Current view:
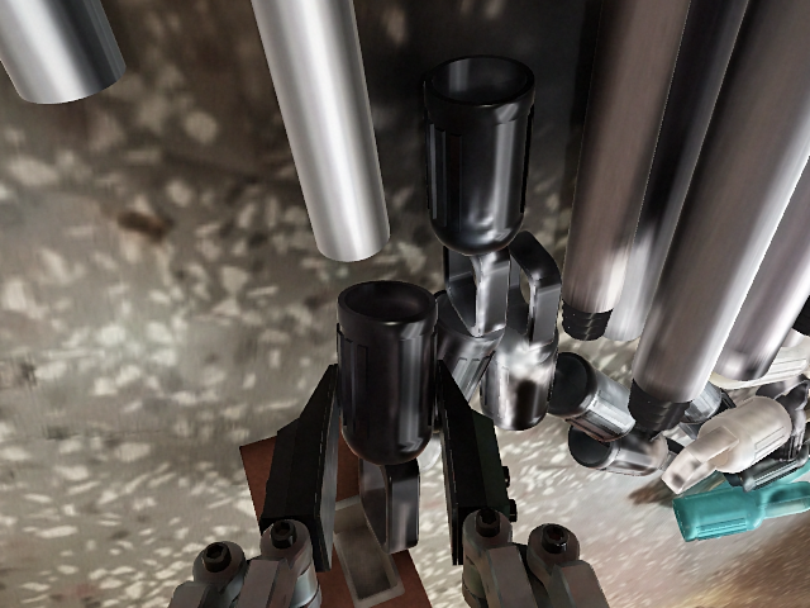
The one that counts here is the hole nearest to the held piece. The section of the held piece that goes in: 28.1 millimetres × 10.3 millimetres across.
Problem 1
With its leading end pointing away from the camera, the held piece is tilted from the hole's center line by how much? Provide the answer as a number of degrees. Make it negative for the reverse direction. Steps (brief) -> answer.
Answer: If it were straight, the held piece would be seen about 28° from end-on
It's seen about 46° from end-on
Its back end leans 46 - 28 = 18° farther from the camera, so its leading end points closer to the camera
Final answer: -18

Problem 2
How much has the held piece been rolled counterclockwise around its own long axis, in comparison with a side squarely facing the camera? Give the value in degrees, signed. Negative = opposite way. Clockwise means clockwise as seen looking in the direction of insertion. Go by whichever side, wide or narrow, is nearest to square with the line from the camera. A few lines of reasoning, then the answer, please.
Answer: Across its leading end, its midline runs from (372, 534) to (401, 526)
Square to the camera, that would run from (372, 530) to (402, 531)
So it's rolled about 23° counterclockwise
Final answer: 23

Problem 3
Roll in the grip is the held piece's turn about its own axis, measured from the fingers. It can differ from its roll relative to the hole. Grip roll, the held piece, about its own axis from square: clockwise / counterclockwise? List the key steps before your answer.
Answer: Across its leading end, its midline runs from (372, 534) to (401, 526)
Square in the fingers, that would run from (372, 530) to (402, 530)
So it's rolled about 21° counterclockwise
Final answer: counterclockwise

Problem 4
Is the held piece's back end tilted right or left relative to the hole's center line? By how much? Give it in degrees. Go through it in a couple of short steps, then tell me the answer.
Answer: Leading end at (387, 530)
50 mm back along its center line: (391, 400)
If it were straight, that would be at (387, 439)
The difference has a component of 5.8 px right
At about 3.54 px/mm, that's 5.8 / 3.54 = 1.6 mm
Its back end leans asin(1.6 / 50) = 2° that way, so its leading end points left
Final answer: right, 2°

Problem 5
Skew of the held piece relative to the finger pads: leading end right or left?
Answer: left

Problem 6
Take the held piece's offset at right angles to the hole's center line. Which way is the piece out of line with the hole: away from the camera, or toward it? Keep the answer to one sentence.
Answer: It is out of line away from the camera.

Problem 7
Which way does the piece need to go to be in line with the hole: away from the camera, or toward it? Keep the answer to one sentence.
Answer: It needs to go toward the camera.

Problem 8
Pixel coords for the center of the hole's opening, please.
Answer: (362, 547)

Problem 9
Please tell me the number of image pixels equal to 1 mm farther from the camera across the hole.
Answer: 2.9

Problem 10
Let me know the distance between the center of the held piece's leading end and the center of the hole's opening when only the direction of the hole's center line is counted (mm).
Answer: 4.8 mm

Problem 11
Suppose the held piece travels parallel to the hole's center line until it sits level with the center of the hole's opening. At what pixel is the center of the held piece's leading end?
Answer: (387, 537)

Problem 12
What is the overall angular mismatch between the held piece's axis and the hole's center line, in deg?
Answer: 18°
